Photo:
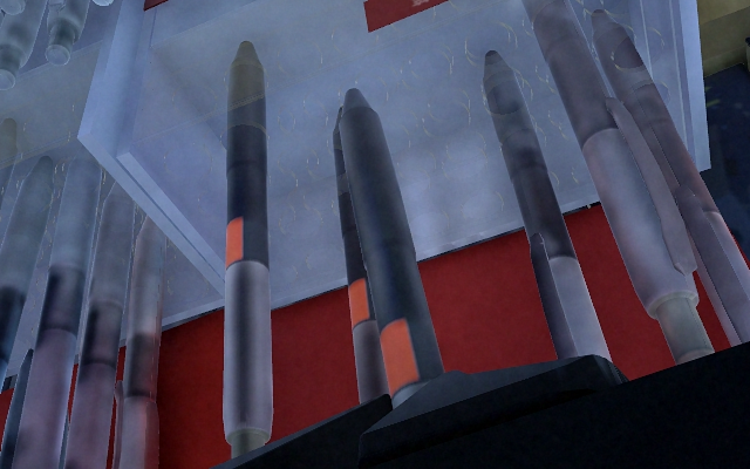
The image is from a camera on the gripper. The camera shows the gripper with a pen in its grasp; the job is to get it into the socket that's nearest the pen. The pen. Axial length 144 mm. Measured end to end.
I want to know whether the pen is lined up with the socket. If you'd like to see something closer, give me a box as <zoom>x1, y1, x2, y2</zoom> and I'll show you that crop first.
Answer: <zoom>260, 0, 440, 180</zoom>
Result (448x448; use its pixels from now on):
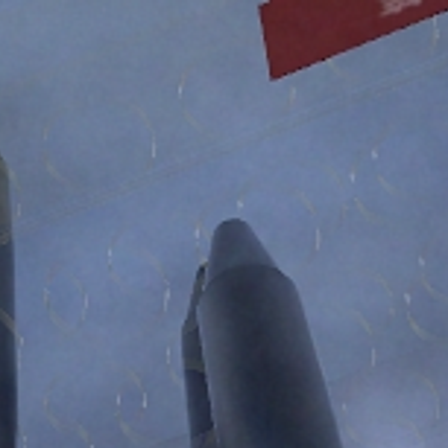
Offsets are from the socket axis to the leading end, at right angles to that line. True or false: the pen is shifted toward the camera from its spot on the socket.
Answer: True
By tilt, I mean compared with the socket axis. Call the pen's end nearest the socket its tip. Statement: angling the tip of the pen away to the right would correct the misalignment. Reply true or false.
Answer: true
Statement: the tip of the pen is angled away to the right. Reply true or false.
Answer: false
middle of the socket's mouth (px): (258, 240)
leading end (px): (231, 228)
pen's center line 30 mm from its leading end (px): (274, 420)
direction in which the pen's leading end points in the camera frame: [-0.15, -0.70, 0.70]
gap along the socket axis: 4 mm
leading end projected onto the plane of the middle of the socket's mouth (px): (228, 207)
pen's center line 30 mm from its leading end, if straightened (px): (255, 422)
